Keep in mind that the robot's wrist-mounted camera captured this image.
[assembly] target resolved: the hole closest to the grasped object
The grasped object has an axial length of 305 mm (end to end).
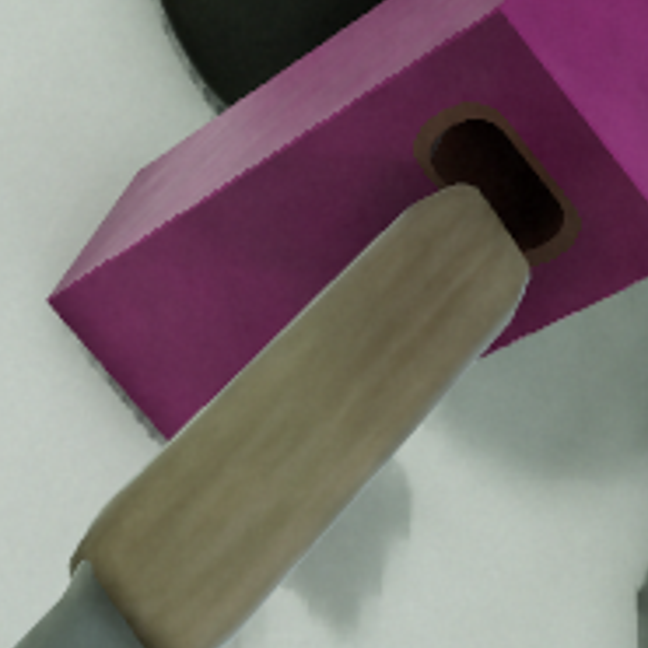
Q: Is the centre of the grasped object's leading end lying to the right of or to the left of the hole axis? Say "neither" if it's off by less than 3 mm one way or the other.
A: neither
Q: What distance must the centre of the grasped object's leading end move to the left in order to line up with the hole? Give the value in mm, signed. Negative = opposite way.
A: 2
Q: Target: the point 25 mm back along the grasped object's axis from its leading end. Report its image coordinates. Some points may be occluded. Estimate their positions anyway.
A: [405, 319]
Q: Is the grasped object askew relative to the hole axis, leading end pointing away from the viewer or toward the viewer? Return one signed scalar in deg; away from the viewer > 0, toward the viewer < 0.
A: 4
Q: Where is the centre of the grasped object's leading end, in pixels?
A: [485, 235]
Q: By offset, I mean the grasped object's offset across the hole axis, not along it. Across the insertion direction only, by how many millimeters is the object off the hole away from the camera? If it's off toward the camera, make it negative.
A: +4 mm
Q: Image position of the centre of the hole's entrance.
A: [496, 186]
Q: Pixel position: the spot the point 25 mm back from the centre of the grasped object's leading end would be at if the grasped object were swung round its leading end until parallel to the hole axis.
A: [431, 343]
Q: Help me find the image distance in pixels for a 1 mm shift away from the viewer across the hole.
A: 7.0
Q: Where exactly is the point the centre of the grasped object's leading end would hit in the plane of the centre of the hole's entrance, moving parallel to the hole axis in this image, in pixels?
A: [497, 212]
